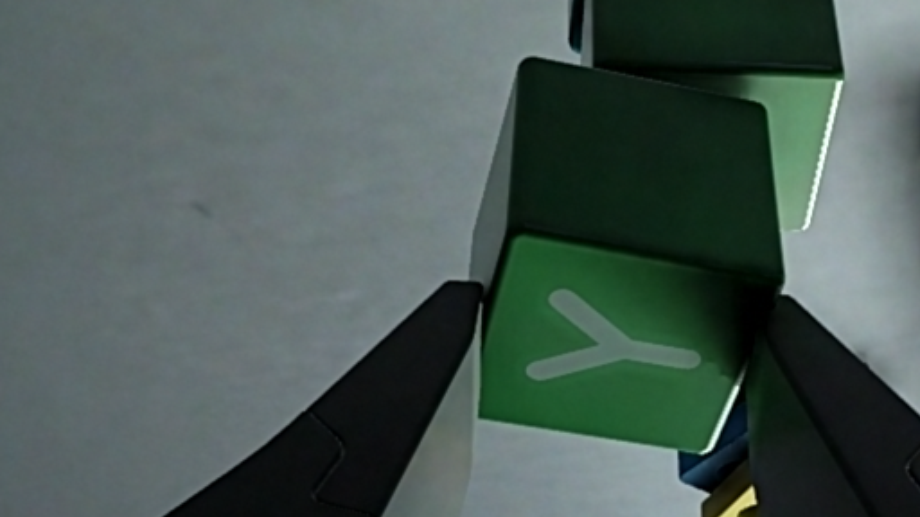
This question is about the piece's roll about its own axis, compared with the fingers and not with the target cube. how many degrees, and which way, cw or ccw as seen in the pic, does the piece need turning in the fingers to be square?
10.8° ccw

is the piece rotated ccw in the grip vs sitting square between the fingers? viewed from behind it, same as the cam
no

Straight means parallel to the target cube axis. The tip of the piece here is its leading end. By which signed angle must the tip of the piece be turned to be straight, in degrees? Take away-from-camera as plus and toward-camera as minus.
-7.7°

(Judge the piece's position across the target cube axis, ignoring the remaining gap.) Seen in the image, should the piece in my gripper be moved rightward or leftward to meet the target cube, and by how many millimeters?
Rightward, 10.9 mm

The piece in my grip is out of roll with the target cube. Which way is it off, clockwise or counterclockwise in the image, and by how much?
Clockwise, by 10.4°.

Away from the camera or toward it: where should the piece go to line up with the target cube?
Away from it

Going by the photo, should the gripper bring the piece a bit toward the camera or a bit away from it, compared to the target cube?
A bit away from the camera, 0.8 mm.

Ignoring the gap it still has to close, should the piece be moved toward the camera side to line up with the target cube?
No
